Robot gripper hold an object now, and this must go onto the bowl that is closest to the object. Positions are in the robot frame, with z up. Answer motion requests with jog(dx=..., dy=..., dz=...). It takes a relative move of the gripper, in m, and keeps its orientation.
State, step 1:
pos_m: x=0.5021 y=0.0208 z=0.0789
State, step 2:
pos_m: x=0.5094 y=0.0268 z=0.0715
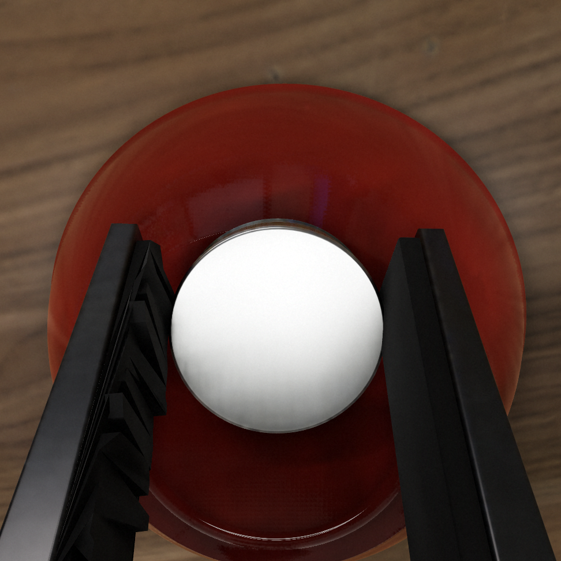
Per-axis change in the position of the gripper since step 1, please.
x=0.0073 y=0.0060 z=-0.0074
